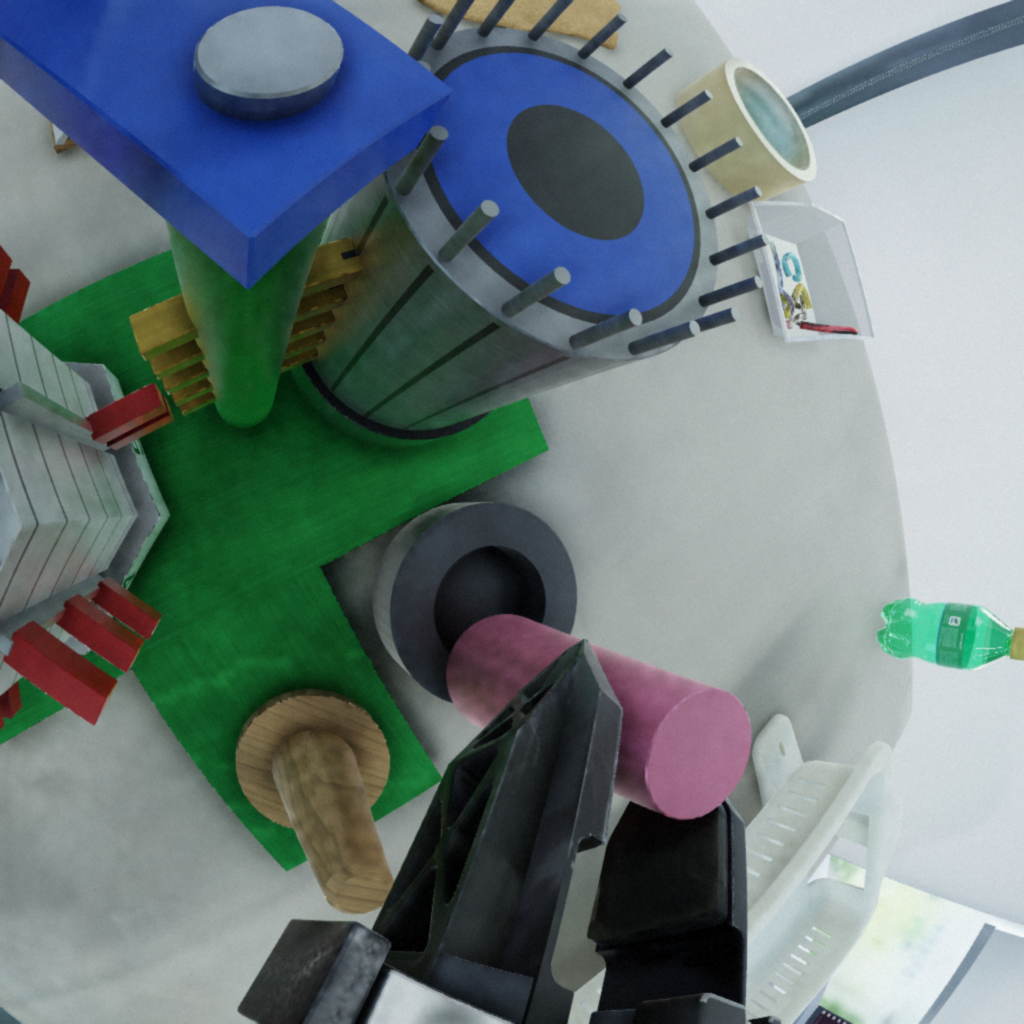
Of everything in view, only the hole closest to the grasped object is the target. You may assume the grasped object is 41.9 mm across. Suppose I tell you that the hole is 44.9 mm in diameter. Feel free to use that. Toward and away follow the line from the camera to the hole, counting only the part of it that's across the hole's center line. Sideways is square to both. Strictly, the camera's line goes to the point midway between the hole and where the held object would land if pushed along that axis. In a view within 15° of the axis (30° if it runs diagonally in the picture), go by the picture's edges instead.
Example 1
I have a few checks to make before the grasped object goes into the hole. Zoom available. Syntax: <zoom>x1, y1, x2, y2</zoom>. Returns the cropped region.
<zoom>280, 320, 800, 840</zoom>
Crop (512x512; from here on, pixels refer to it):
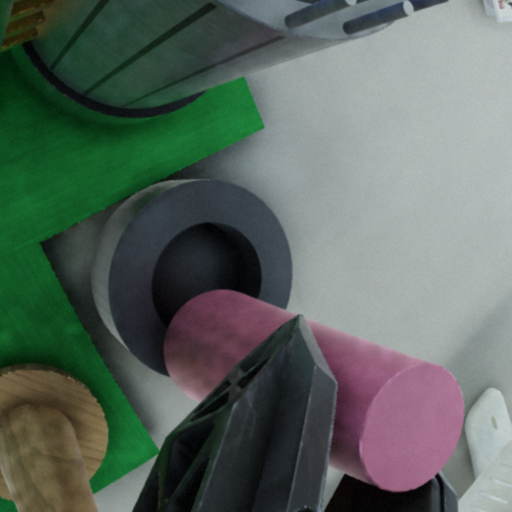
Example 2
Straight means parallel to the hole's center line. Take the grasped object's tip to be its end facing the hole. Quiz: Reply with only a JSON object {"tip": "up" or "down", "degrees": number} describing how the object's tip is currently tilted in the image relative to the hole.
{"tip": "down", "degrees": 3}
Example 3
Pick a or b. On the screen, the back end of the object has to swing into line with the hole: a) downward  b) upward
a
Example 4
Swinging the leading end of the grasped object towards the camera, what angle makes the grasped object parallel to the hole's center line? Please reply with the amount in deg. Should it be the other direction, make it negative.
+12
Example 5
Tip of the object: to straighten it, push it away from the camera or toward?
Toward
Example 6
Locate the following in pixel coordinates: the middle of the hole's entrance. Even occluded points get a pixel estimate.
(209, 283)
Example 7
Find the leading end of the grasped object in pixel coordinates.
(221, 348)
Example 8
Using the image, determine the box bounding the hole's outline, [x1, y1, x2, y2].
[151, 222, 261, 342]
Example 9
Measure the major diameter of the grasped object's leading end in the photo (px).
117
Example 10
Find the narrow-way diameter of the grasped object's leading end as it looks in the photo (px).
110
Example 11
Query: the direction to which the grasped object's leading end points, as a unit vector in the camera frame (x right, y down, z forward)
[-0.34, 0.14, 0.93]
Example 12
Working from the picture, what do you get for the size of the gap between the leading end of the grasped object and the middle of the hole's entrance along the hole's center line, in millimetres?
10.7
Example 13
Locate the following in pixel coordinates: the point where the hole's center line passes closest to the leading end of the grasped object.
(223, 288)
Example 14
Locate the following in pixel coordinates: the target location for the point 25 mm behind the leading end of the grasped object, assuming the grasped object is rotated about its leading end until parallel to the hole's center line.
(259, 370)
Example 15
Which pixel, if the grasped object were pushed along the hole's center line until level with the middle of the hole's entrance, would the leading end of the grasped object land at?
(208, 339)
